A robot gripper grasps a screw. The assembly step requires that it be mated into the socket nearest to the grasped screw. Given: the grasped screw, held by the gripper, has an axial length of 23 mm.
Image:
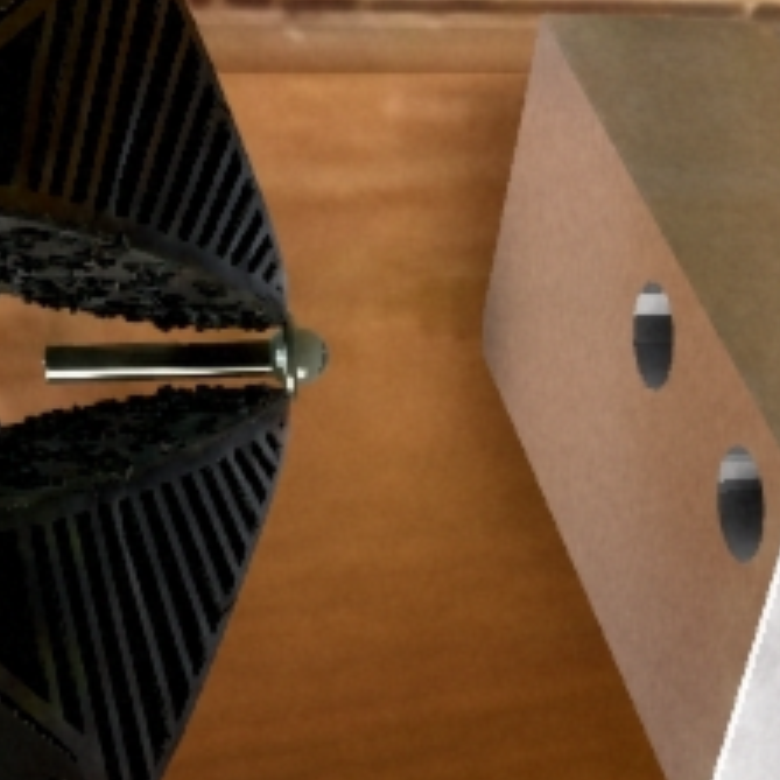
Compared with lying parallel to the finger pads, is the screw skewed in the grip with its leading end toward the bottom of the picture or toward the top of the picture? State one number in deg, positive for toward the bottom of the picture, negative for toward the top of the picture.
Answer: -1.6
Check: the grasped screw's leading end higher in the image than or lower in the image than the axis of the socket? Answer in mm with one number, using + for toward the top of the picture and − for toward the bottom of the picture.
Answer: -0.8
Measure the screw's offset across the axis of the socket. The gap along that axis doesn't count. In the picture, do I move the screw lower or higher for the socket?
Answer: Move it higher in the picture.
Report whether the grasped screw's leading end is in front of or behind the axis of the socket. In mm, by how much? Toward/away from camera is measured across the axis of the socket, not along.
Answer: in front, 7.4 mm
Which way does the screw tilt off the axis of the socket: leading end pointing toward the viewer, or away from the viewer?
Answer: toward
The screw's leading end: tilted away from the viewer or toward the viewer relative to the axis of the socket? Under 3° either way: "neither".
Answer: toward
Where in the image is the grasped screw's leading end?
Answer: (328, 355)
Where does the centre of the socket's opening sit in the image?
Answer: (653, 336)
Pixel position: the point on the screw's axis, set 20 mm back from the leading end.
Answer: (80, 363)
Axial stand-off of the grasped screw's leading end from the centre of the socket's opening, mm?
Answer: 33.1 mm
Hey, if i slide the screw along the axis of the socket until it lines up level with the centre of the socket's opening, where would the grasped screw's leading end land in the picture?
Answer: (681, 343)
